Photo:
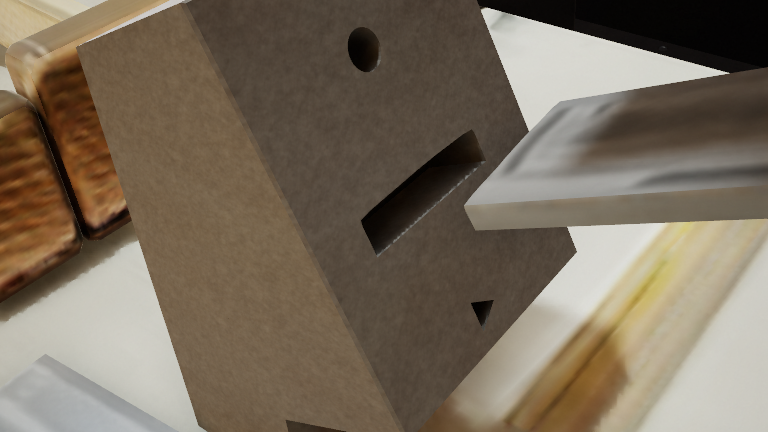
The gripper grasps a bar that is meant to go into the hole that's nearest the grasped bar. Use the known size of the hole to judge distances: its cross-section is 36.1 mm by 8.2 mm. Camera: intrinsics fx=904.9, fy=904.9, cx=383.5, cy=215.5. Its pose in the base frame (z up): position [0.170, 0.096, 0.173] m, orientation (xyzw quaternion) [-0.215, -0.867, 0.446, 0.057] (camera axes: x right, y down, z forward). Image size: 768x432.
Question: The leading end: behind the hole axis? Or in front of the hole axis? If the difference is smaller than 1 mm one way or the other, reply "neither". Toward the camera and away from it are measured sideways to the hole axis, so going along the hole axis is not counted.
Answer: in front
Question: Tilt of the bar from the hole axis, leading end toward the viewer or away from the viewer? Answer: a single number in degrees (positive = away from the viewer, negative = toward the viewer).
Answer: 0
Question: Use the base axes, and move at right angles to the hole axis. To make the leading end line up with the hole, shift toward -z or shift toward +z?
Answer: -z
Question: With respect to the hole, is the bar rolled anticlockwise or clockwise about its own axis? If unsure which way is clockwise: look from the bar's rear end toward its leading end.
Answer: anticlockwise
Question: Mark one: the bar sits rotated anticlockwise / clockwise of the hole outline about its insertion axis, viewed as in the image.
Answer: anticlockwise
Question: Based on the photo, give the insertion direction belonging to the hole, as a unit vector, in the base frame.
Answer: [0.42, -0.81, -0.41]
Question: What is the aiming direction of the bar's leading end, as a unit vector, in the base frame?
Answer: [0.42, -0.81, -0.41]
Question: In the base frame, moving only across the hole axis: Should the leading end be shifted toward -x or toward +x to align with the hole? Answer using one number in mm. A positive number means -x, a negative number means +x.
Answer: 1
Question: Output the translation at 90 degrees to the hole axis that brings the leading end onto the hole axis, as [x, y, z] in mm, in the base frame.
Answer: [-0.9, 1.1, -3.2]
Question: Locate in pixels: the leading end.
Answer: (519, 160)
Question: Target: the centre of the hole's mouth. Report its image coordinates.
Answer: (426, 187)
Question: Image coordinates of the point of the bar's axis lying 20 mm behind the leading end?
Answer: (623, 149)
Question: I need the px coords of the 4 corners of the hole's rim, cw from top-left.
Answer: (358, 218), (471, 125), (486, 160), (377, 257)
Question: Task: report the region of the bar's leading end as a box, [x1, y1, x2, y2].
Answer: [462, 98, 570, 230]
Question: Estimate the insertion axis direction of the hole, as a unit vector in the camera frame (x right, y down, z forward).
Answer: [-0.68, 0.05, 0.73]
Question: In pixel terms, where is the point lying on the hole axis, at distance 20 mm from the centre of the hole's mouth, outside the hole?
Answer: (509, 179)
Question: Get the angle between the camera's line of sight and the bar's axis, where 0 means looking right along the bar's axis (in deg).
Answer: 52
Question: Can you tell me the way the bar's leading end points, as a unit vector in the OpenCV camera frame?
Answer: [-0.68, 0.04, 0.73]
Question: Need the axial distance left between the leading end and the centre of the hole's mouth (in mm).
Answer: 24
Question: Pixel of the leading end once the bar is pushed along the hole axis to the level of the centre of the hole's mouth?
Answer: (418, 172)
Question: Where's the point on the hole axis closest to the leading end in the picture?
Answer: (527, 177)
